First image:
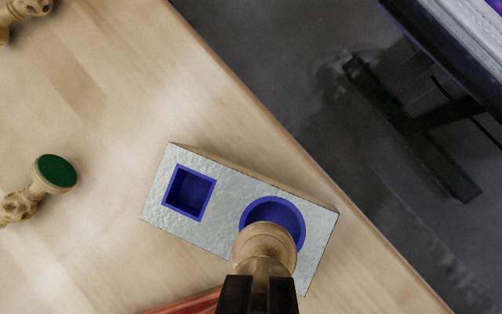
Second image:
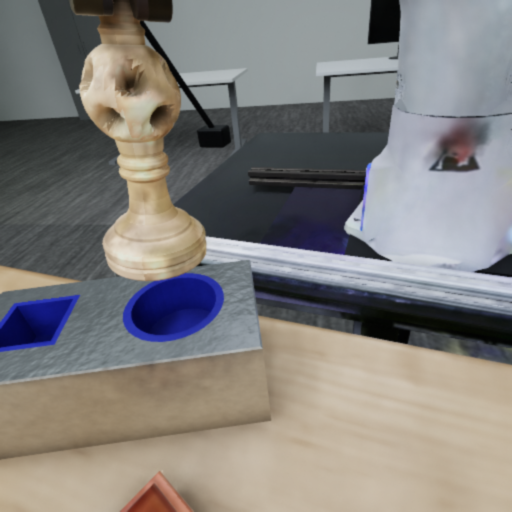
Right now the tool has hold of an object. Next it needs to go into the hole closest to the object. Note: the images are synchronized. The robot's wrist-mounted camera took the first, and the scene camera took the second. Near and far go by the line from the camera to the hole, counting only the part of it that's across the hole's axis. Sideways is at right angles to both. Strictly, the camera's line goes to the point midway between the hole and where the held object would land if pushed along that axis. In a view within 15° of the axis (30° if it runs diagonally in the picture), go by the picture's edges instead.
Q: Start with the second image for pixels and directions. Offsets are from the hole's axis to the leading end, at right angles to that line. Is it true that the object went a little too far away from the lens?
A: No

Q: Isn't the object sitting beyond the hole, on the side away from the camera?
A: No

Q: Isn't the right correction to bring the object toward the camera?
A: No

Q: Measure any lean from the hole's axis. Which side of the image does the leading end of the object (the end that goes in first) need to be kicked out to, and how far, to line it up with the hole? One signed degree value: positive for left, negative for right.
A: -7°

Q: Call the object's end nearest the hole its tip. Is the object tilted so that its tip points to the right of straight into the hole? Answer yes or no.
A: no

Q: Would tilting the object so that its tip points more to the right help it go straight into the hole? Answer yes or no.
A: yes
